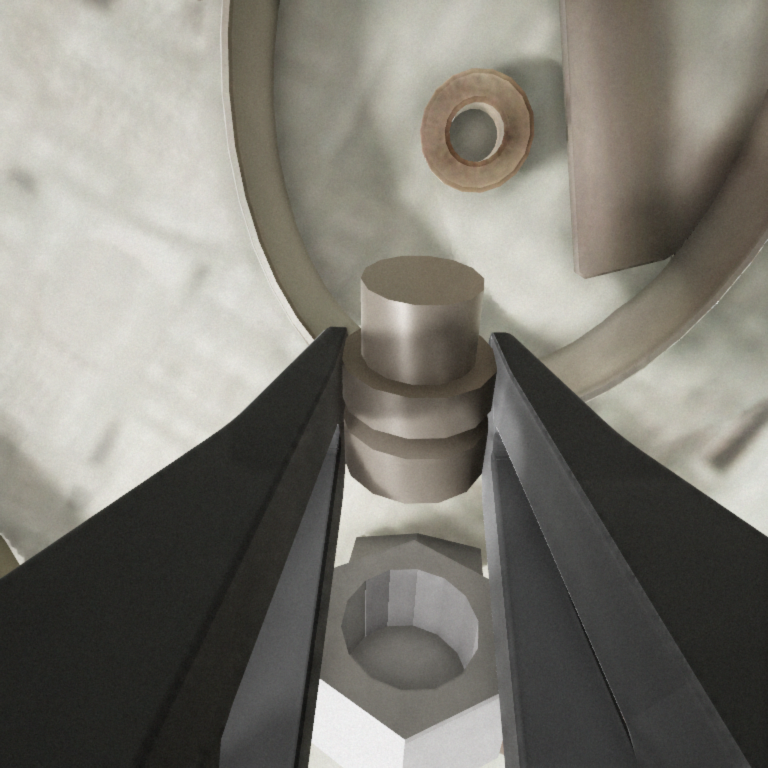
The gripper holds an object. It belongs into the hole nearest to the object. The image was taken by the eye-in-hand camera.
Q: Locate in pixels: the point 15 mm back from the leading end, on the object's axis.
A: [418, 372]

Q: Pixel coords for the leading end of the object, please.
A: [413, 453]

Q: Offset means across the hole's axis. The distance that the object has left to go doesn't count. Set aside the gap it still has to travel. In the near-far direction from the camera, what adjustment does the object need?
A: Move it nearer the camera.

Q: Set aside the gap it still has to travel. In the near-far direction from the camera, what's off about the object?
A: It's too far from the camera.

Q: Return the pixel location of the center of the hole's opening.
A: [410, 623]

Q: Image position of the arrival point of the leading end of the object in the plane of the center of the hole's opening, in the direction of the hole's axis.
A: [403, 598]

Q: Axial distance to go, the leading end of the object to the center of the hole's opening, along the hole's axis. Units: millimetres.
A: 34 mm

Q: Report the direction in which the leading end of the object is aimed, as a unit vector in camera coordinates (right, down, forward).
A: [-0.03, 0.83, 0.55]

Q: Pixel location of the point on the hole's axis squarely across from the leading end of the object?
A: [422, 476]

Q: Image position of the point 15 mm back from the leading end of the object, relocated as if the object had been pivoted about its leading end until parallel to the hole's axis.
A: [418, 371]

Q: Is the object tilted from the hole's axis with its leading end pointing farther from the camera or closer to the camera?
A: Farther

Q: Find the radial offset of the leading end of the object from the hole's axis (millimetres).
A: 5
